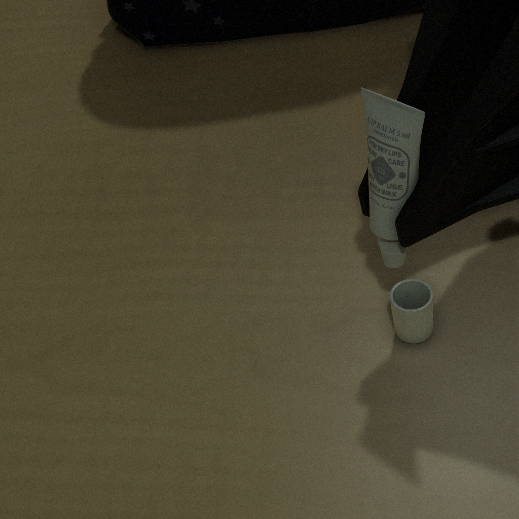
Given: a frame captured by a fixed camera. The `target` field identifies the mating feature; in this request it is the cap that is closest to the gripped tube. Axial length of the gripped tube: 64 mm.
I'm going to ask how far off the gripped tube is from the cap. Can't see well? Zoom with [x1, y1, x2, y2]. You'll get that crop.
[329, 200, 519, 390]
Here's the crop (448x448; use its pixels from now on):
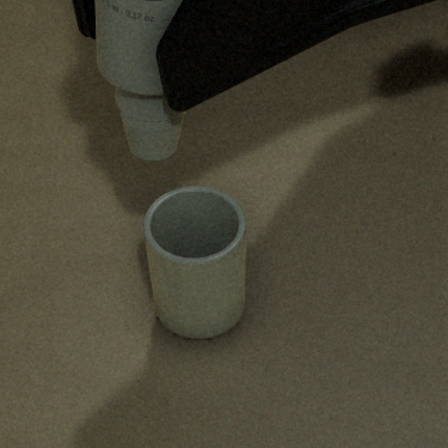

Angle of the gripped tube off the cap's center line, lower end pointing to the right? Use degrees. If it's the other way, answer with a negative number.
-3.6

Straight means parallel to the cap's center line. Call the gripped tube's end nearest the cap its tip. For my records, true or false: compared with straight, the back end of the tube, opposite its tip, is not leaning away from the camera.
False

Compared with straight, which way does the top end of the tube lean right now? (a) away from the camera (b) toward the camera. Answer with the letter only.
a

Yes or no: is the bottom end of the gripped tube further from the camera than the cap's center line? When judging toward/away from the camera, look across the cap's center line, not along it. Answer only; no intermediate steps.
Yes

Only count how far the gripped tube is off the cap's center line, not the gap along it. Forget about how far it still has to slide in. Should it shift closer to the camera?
Yes
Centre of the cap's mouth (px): (194, 224)
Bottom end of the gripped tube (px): (153, 148)
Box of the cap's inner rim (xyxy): [150, 191, 238, 257]
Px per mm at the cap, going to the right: 6.9
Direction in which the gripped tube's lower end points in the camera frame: [0.08, 0.78, 0.62]
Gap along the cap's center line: 15 mm
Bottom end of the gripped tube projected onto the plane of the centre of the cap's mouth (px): (159, 215)
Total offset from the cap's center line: 5 mm
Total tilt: 9.1 deg
